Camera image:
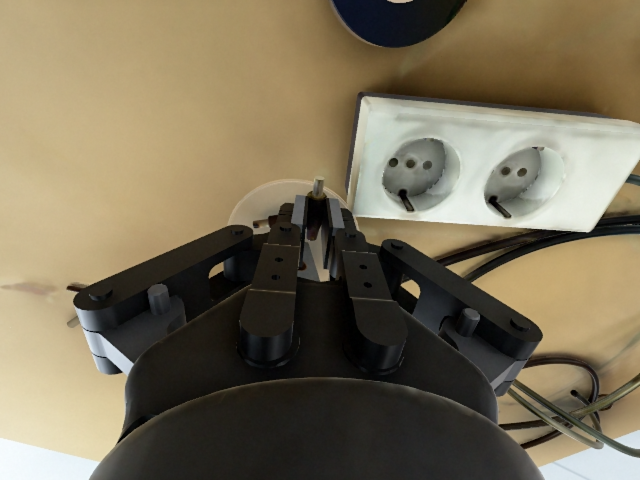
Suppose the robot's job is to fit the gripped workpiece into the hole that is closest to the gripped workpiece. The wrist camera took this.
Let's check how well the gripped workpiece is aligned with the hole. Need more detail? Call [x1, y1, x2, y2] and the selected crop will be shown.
[240, 170, 410, 340]
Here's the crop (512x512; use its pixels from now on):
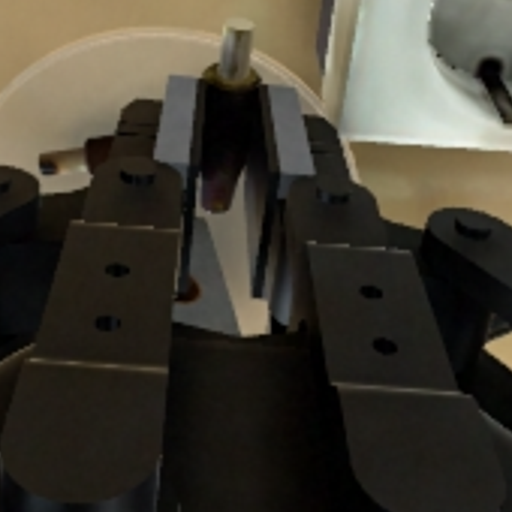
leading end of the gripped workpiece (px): (215, 205)
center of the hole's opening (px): (174, 284)
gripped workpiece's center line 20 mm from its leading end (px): (227, 116)
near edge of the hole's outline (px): (168, 298)
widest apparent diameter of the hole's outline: 51 px
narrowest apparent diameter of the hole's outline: 30 px
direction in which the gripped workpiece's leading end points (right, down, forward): [-0.12, 0.81, 0.58]
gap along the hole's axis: 26.1 mm
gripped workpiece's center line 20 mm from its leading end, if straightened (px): (255, 119)
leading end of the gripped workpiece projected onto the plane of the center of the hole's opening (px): (169, 304)
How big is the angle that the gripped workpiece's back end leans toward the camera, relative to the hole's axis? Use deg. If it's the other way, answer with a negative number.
5.9
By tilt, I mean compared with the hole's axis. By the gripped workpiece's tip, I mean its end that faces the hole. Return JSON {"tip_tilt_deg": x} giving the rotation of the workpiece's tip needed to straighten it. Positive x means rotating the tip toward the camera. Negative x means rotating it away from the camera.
{"tip_tilt_deg": 5.9}
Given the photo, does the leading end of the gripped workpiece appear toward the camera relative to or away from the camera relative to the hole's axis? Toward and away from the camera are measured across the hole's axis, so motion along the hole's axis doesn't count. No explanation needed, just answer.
toward
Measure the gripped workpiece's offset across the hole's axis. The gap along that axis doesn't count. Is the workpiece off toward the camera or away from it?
toward
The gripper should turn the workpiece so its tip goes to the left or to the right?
So the tip goes to the left.
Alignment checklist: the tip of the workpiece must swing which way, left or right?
left
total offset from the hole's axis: 7.0 mm
